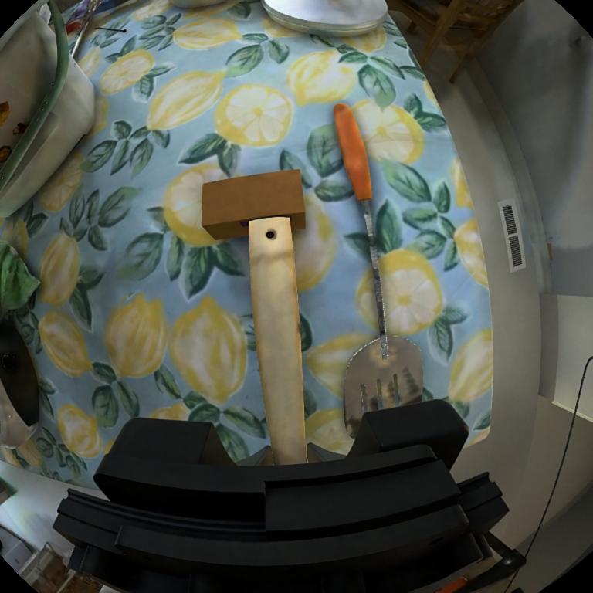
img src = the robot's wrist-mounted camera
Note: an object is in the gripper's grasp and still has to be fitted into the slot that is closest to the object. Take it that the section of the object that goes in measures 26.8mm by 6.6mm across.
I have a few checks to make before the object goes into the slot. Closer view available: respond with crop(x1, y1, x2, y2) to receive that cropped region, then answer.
crop(190, 210, 360, 380)
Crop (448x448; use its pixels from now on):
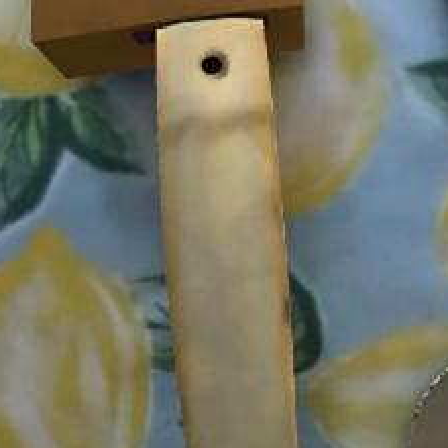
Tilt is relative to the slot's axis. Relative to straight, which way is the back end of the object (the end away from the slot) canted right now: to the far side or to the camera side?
Camera side
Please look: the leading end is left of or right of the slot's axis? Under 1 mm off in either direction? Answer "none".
Right
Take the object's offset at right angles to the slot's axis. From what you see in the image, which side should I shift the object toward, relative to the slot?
The left
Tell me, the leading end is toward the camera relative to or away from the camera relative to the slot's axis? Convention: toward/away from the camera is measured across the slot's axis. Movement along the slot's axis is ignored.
Toward
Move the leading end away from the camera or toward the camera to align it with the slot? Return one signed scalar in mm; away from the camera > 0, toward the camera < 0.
5.9
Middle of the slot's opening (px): (200, 30)
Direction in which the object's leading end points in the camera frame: [-0.10, -0.97, 0.22]
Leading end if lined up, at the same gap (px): (201, 34)
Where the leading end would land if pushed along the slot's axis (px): (206, 19)
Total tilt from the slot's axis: 4 degrees
